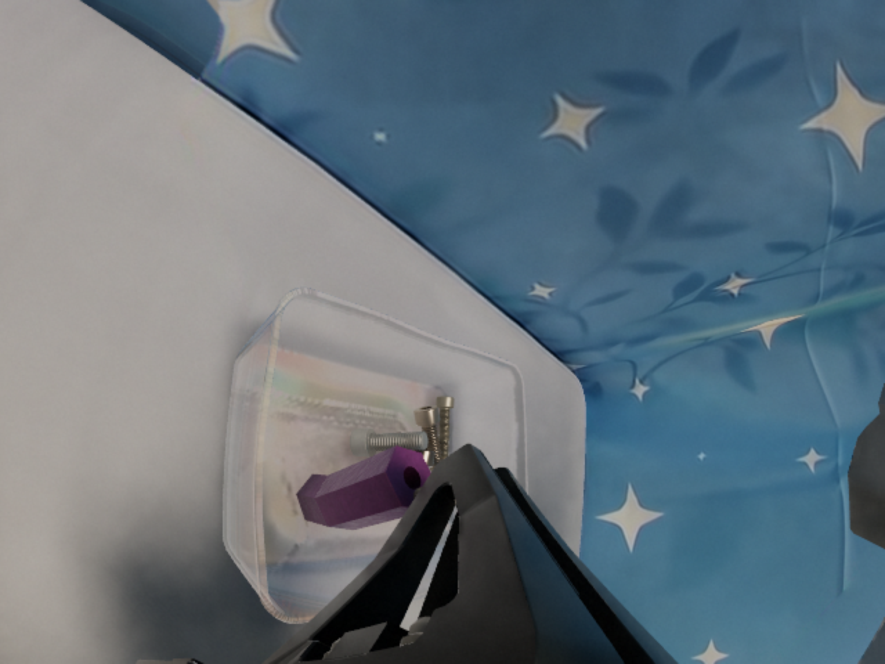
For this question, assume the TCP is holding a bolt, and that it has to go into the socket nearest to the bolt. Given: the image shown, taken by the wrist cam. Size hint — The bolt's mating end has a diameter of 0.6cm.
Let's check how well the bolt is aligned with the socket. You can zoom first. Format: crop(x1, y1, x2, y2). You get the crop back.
crop(350, 440, 490, 580)
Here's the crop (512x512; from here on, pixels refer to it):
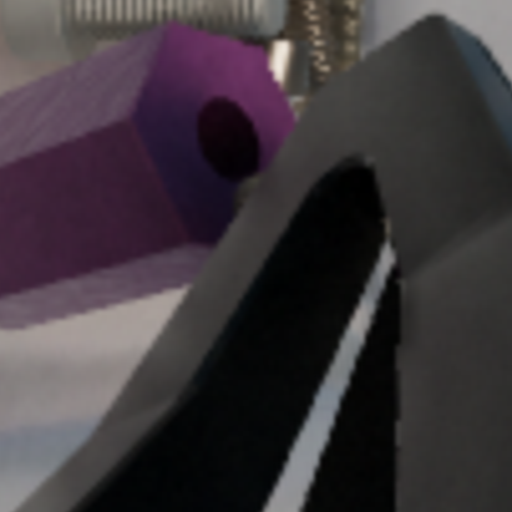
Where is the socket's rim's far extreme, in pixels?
(256, 131)
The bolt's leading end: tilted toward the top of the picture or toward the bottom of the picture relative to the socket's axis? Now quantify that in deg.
2° up
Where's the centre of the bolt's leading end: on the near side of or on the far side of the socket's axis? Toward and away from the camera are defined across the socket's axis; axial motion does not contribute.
Near side
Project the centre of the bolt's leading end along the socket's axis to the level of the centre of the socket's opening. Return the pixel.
(234, 216)
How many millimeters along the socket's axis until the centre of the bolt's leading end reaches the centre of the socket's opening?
2.6 mm
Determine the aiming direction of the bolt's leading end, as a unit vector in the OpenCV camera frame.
[-0.65, 0.46, 0.61]
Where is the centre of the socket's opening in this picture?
(229, 140)
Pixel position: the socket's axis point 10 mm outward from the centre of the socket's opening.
(311, 109)
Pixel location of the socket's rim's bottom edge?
(245, 182)
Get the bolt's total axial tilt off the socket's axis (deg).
11
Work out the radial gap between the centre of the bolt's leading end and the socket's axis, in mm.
7.4
